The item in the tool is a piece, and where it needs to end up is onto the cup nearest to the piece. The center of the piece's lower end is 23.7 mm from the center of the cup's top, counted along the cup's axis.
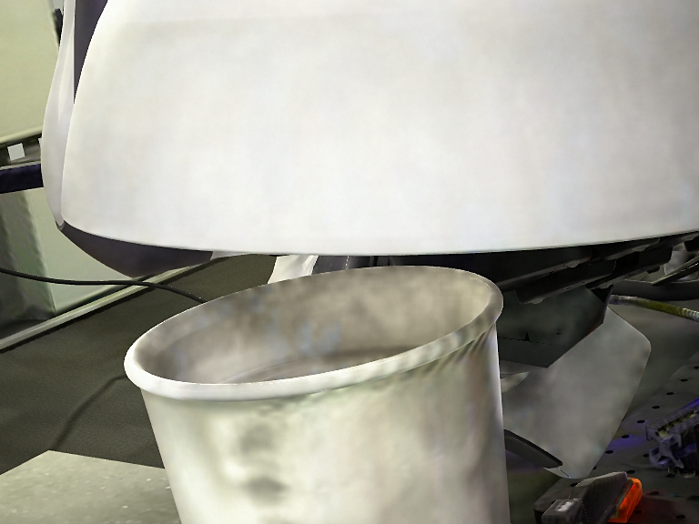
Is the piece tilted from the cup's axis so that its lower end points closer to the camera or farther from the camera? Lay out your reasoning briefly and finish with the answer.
Lower end at (423, 193)
30 mm back along its center line: (419, 68)
If it were straight, that would be at (403, 70)
The difference has a component of 0.8 px farther from the camera
At about 0.48 px/mm, that's 0.8 / 0.48 = 1.7 mm
Its top leans asin(1.7 / 30) = 3° that way, so its lower end points closer to the camera
Final answer: Closer
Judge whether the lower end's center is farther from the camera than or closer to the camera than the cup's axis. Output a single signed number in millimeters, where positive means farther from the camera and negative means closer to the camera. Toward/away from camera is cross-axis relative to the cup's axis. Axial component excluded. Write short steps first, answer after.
Lower end at (423, 193), cup at (312, 318)
Gap along the axis ≈ 23.7 mm
Pushed straight on, it lands at (438, 287)
Its miss has a component of 9.9 px farther from the camera
Scale that way ≈ 1.08 px/mm
Offset = 9.9 / 1.08 = 9.2 mm
Final answer: 9.2
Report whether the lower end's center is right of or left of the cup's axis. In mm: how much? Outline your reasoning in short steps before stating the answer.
Lower end at (423, 193), cup at (312, 318)
Gap along the axis ≈ 23.7 mm
Pushed straight on, it lands at (438, 287)
Its miss has a component of 129.7 px right
Scale that way ≈ 4.12 px/mm
Offset = 129.7 / 4.12 = 31.5 mm
Final answer: 31.5 mm right
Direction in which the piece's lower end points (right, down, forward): [0.04, 0.98, 0.18]
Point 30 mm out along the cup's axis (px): (289, 197)
